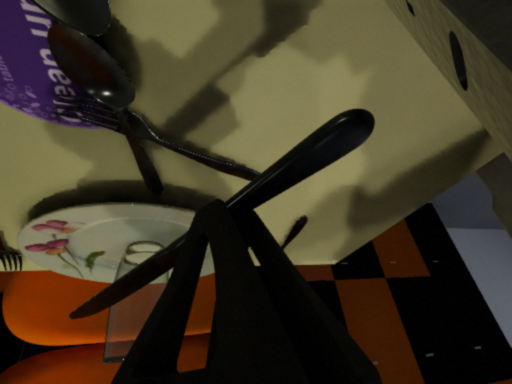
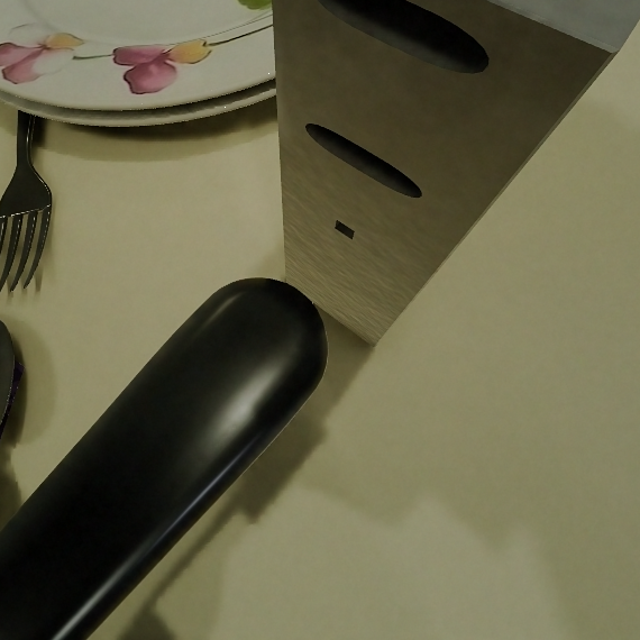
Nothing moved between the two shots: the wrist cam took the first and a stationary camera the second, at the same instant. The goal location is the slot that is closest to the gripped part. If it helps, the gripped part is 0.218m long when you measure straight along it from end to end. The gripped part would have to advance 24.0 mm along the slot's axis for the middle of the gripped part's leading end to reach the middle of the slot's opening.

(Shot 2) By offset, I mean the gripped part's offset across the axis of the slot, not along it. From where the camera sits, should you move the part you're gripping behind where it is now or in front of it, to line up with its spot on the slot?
In front

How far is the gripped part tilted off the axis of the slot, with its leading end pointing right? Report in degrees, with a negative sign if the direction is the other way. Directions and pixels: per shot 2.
2.8

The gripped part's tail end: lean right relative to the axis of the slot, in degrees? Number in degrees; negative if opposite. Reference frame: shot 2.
-2.8

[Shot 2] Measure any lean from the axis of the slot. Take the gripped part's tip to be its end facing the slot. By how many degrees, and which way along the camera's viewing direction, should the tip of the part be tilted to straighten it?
6.3° toward the camera

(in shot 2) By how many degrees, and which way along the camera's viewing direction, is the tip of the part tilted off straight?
6.3° away from the camera

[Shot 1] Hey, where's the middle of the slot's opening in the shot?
[459, 63]

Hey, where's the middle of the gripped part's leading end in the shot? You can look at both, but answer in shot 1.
[372, 115]

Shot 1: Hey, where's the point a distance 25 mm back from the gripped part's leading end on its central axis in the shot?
[311, 157]

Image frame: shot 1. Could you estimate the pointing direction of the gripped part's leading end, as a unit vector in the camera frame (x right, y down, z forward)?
[0.74, -0.52, -0.43]

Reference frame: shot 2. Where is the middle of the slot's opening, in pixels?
[360, 159]

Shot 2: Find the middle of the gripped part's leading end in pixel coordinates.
[301, 292]

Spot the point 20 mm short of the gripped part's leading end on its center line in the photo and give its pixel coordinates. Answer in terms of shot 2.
[214, 392]

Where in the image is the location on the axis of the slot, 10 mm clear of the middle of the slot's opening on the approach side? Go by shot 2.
[326, 200]

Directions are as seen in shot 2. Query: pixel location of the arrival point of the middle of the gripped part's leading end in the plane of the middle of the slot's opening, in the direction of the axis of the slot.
[383, 187]

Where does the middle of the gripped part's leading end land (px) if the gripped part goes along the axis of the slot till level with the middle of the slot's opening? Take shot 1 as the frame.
[453, 67]

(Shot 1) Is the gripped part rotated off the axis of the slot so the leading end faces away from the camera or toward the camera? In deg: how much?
5.2° away

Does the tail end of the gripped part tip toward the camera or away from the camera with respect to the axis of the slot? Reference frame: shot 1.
toward

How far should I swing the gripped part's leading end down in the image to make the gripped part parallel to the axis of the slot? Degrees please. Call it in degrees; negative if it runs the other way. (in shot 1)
4.5
